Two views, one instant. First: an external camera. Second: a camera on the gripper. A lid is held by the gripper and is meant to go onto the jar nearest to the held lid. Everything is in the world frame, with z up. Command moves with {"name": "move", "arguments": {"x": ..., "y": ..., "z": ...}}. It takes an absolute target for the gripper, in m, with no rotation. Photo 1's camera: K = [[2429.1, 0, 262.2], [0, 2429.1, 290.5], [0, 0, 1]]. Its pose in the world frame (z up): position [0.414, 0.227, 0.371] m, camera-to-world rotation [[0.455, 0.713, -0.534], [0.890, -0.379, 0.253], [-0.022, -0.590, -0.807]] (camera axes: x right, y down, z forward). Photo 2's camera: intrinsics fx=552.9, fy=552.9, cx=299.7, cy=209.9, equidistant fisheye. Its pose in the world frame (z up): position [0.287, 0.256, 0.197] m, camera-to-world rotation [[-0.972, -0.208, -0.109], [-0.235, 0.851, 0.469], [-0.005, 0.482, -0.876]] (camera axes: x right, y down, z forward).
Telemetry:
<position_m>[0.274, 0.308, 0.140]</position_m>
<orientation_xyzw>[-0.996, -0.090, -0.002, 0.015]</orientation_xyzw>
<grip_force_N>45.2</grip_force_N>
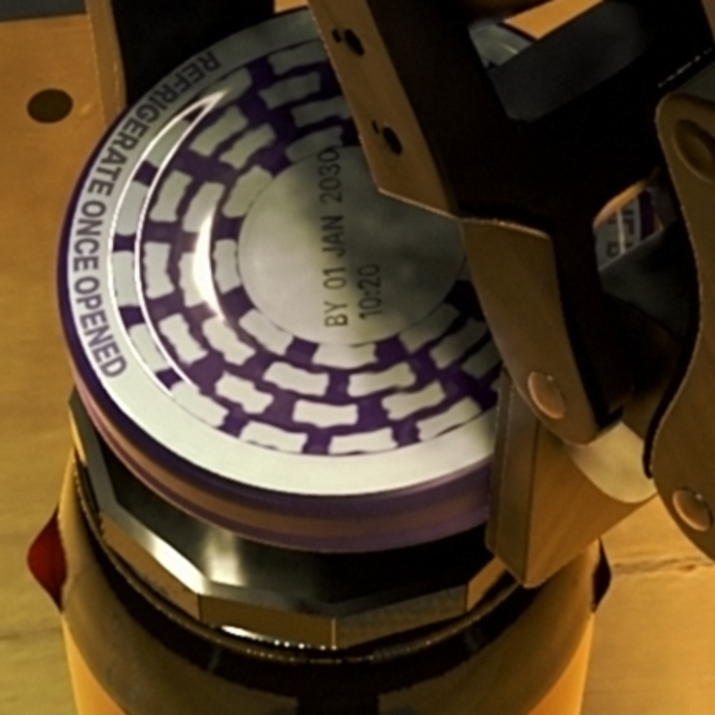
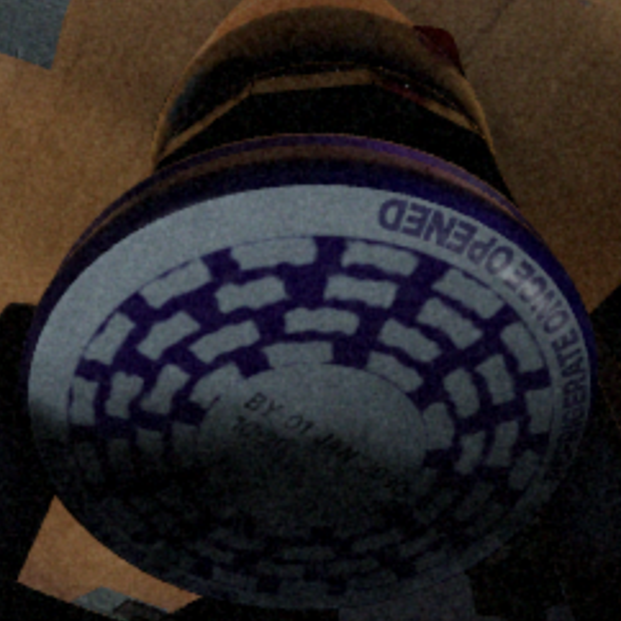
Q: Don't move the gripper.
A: {"name": "move", "arguments": {"x": 0.274, "y": 0.308, "z": 0.140}}
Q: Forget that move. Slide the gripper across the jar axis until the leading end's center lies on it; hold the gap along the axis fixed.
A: {"name": "move", "arguments": {"x": 0.271, "y": 0.305, "z": 0.140}}
